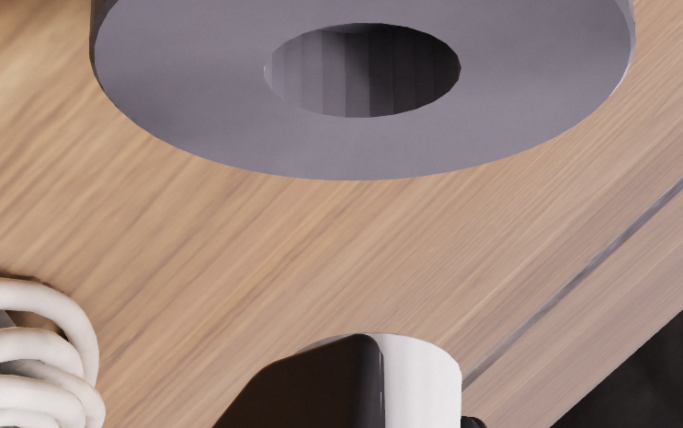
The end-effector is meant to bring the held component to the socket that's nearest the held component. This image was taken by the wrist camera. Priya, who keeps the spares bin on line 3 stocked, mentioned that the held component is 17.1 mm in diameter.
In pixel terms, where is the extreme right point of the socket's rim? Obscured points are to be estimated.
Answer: (461, 71)

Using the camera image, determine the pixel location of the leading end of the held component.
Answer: (370, 375)

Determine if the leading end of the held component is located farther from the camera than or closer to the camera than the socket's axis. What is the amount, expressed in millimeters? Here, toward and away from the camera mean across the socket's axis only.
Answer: farther, 2 mm

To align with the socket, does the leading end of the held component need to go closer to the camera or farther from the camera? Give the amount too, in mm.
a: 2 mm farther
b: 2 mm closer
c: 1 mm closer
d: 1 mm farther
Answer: b

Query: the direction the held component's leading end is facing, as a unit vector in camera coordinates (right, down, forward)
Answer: [-0.01, -0.84, 0.54]

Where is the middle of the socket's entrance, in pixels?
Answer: (362, 73)

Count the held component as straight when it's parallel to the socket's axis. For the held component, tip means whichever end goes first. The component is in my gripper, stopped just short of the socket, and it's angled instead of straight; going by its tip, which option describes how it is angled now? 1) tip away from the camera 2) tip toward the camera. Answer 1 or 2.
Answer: 1

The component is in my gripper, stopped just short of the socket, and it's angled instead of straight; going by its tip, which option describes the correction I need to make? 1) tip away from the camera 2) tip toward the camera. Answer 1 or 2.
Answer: 2

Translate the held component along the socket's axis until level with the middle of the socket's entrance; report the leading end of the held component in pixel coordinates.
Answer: (363, 81)
